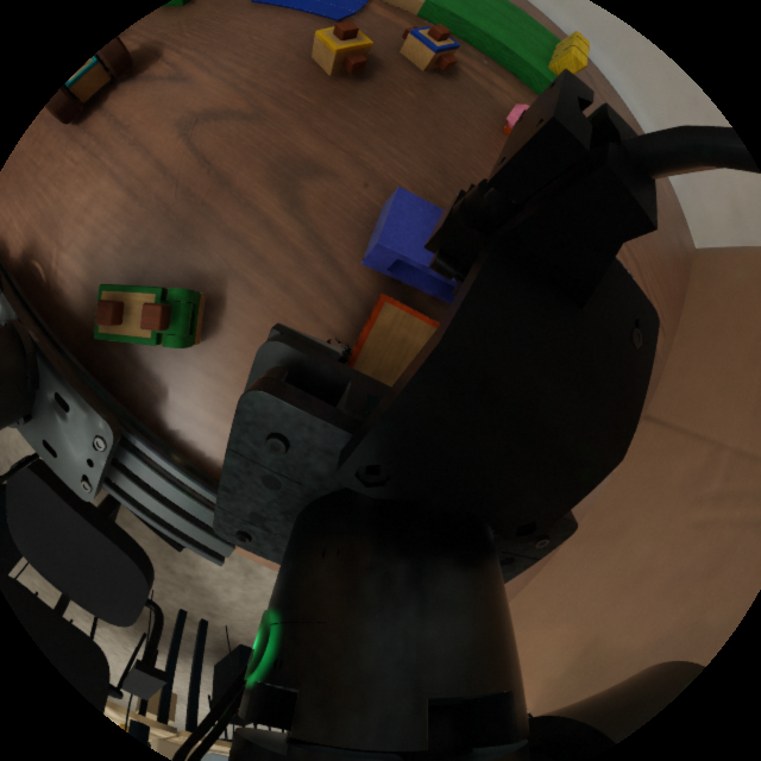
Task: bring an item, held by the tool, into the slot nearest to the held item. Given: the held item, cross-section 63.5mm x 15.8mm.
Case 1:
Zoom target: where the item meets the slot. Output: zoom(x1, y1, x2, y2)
zoom(350, 200, 550, 400)
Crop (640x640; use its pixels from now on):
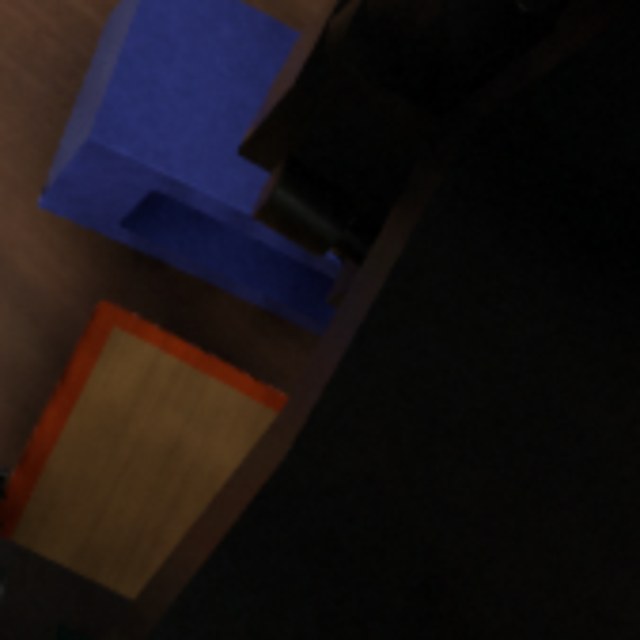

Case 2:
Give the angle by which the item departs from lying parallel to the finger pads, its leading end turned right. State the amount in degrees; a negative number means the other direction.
-1

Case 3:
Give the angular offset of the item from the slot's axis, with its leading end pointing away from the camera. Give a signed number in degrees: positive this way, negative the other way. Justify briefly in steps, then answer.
If it were straight, the item would be seen about 69° from end-on
It's seen about 70° from end-on
Its back end leans 70 - 69 = 1° away from the camera, so its leading end points towards the camera
Answer: -1

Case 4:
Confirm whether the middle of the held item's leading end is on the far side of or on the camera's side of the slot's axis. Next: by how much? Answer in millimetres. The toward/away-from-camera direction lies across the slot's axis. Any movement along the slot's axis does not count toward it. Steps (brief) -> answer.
Leading end at (251, 391), slot at (288, 281)
Gap along the axis ≈ 22.5 mm
Pushed straight in, it lands at (278, 284)
Its miss has a component of 5.3 px away from the camera
Scale that way ≈ 2.44 px/mm
Offset = 5.3 / 2.44 = 2.2 mm
Answer: far side, 2.2 mm

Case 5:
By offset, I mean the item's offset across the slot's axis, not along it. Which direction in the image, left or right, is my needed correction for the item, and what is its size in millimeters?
Right, 1.7 mm

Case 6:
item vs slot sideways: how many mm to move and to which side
1.7 mm, right

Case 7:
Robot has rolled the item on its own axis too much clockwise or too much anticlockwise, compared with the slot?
anticlockwise

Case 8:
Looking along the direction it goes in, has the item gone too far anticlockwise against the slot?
Yes

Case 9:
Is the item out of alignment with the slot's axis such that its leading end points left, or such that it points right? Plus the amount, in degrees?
right, 9 degrees

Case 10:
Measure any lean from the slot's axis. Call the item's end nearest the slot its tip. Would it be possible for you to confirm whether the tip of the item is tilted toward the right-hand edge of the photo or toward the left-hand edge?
It is tilted toward the right-hand edge.
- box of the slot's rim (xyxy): [115, 188, 448, 361]
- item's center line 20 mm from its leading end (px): (207, 489)
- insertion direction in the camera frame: [0.28, -0.95, 0.13]
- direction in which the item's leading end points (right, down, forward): [0.42, -0.90, 0.11]
